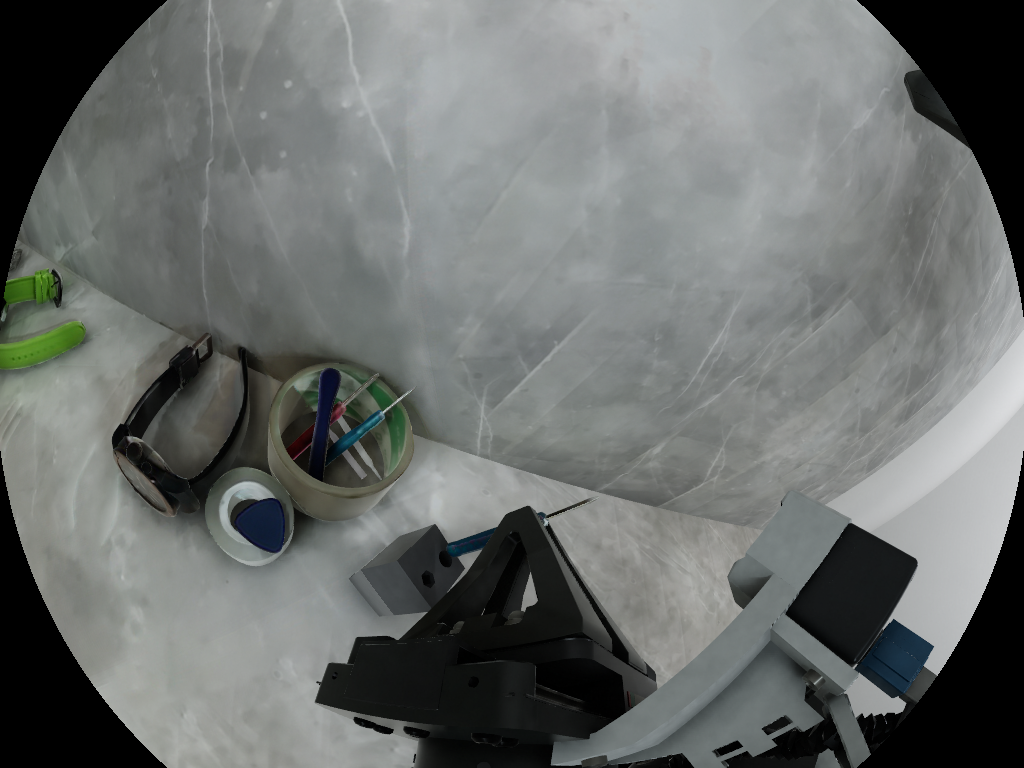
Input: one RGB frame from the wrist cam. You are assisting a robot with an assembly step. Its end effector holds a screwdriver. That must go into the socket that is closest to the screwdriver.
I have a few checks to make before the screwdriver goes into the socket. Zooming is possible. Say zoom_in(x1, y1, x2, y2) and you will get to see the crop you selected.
zoom_in(420, 510, 520, 610)
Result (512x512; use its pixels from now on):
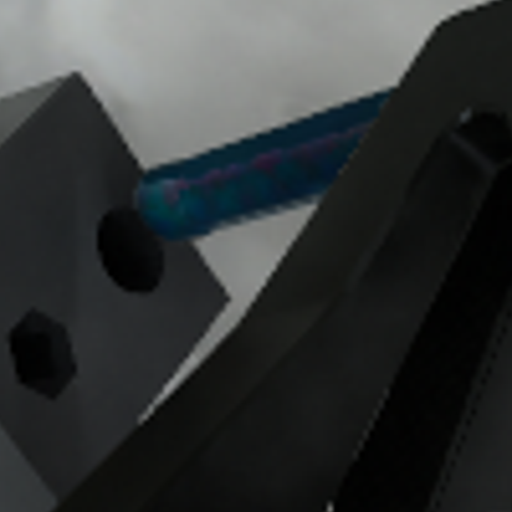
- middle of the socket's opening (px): (130, 251)
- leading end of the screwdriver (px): (149, 208)
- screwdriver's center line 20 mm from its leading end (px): (313, 158)
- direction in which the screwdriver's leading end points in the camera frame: [-0.84, 0.46, 0.30]
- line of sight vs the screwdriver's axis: 52.6 degrees
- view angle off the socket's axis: 48.2 degrees
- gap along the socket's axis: 1.1 mm
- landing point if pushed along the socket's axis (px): (141, 211)

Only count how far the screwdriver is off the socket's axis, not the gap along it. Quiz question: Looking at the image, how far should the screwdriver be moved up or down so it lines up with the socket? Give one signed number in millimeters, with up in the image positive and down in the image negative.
-3.6 mm

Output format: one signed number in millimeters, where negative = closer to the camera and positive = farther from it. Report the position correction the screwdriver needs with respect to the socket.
-3.4

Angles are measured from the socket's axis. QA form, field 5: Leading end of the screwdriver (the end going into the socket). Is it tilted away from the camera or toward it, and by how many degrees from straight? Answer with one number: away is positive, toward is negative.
-3.5°

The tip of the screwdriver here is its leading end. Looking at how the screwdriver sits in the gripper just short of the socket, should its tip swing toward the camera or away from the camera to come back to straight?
Its tip should swing 3.5° away from the camera.
